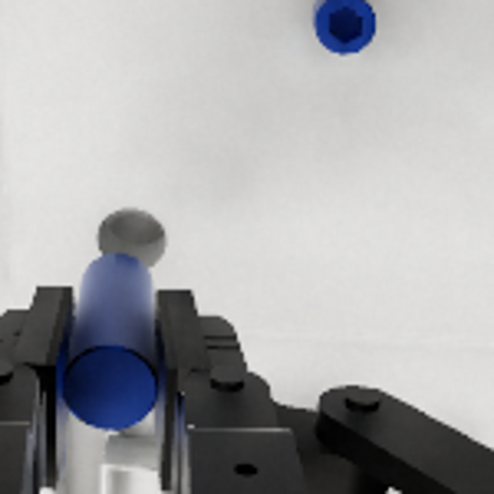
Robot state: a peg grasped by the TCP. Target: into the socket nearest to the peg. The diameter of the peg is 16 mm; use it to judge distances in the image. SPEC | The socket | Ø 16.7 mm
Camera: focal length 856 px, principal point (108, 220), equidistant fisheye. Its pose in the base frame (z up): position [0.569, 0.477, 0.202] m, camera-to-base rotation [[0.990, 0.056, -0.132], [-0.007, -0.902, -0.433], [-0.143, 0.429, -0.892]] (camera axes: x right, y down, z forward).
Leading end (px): (116, 287)
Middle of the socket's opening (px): (131, 240)
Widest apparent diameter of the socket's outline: 70 px
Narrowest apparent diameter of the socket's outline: 61 px
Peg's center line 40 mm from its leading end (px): (111, 366)
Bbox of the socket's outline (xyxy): [97, 208, 166, 270]
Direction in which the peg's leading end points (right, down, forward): [0.03, -0.27, 0.96]
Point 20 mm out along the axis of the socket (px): (120, 280)
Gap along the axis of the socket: 22 mm
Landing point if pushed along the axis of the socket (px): (129, 240)
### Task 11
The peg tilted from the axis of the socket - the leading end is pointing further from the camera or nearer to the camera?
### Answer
Further
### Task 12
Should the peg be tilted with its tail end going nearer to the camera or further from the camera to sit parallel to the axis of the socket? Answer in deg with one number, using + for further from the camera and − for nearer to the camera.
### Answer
+11
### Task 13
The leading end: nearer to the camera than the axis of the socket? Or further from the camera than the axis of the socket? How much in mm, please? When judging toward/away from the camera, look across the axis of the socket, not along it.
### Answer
0 mm
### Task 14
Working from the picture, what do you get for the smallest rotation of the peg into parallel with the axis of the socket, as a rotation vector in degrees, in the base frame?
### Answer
[10, -6, 0]
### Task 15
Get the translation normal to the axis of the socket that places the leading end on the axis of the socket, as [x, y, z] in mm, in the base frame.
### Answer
[0.6, 0.2, 0.0]
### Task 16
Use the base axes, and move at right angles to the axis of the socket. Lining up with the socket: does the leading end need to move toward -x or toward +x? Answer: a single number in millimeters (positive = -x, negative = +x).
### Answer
-1
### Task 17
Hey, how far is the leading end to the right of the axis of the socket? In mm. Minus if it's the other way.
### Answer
0
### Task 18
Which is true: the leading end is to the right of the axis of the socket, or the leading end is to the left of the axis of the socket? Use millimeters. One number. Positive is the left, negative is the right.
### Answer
0
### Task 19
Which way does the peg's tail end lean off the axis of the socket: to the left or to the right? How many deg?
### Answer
Right, 4°
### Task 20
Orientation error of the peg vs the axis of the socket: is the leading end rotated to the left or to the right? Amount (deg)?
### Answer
Left, 4°
